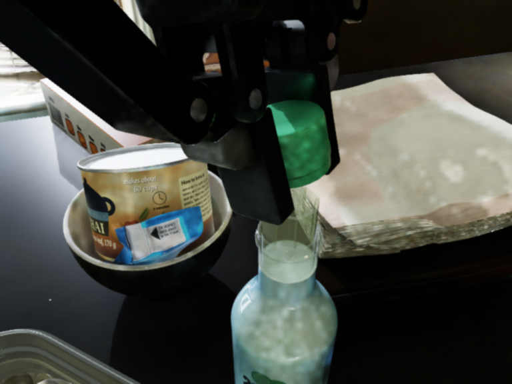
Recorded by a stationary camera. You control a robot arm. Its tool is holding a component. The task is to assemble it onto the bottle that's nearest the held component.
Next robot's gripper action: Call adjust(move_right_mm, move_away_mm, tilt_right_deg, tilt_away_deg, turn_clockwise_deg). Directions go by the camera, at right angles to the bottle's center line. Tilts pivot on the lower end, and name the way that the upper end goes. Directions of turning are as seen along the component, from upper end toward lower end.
adjust(0.1, 2.2, 12, -1, 0)

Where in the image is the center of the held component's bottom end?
[292, 166]

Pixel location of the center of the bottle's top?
[291, 200]

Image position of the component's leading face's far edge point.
[294, 147]

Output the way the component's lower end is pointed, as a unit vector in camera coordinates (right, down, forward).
[0.21, 0.80, 0.57]

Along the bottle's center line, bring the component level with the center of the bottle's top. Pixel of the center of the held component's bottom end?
[290, 204]

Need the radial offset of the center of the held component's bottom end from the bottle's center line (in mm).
2.2
